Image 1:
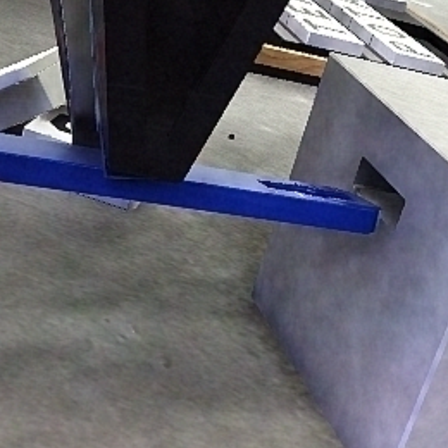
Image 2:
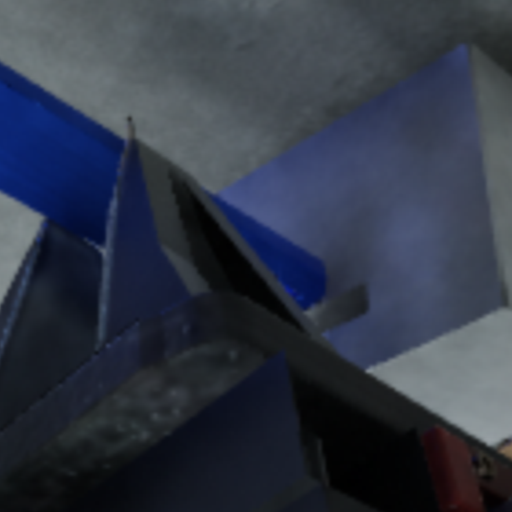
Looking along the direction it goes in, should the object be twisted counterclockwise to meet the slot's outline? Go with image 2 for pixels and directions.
No.
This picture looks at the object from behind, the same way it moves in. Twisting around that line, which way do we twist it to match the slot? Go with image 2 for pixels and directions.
Clockwise.
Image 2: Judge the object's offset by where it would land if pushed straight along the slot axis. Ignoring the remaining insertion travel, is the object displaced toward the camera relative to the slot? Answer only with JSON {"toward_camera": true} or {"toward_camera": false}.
{"toward_camera": false}
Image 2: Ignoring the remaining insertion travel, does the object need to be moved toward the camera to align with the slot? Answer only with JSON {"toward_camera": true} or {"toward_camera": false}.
{"toward_camera": true}
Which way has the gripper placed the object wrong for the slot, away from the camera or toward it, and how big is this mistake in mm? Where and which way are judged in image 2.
Away from the camera, 3.8 mm.
